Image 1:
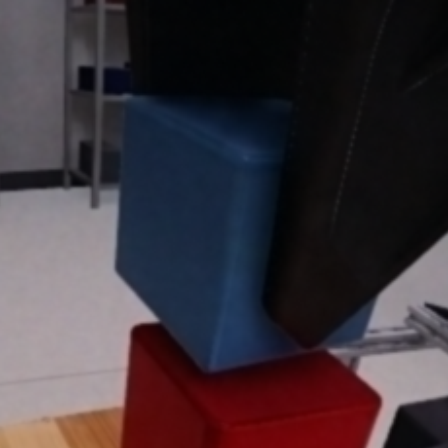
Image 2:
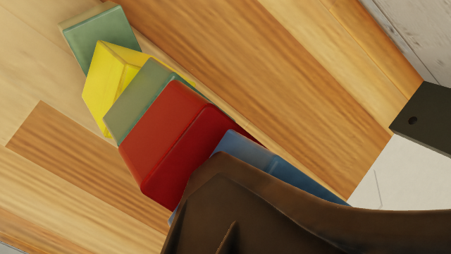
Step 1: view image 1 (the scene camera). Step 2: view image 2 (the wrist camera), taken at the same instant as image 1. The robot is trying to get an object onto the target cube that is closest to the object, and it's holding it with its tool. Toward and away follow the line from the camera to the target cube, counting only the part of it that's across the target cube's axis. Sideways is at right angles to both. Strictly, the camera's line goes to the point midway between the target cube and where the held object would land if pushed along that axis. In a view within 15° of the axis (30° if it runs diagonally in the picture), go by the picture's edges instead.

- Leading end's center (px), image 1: (237, 305)
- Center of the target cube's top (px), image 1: (255, 358)
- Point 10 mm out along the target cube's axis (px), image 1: (267, 294)
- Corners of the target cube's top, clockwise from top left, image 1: (124, 322), (279, 310), (392, 401), (217, 430)
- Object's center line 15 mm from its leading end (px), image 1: (254, 215)
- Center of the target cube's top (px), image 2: (212, 174)
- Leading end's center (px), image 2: (238, 199)
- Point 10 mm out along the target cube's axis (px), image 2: (227, 189)
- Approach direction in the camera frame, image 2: [-0.40, -0.30, 0.87]
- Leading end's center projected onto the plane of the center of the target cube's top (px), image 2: (231, 192)
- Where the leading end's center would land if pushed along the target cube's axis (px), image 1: (232, 331)

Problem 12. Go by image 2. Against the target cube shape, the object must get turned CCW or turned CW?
CW

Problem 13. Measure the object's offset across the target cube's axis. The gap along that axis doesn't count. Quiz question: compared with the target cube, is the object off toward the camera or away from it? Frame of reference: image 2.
Away from it

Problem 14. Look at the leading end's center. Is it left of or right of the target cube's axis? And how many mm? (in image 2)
0.1 mm right

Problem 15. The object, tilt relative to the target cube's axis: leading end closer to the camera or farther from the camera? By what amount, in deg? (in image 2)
8° farther

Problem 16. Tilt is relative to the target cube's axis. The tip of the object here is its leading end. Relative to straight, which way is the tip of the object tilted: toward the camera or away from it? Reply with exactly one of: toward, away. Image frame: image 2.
away

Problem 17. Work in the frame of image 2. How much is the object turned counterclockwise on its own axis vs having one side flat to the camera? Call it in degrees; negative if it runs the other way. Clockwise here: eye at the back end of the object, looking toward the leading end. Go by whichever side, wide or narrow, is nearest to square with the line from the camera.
10

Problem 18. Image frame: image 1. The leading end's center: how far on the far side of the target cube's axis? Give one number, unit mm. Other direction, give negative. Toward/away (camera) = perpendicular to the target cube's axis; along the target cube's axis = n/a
7.7

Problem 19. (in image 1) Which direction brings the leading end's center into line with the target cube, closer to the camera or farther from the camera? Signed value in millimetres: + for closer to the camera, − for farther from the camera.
7.7
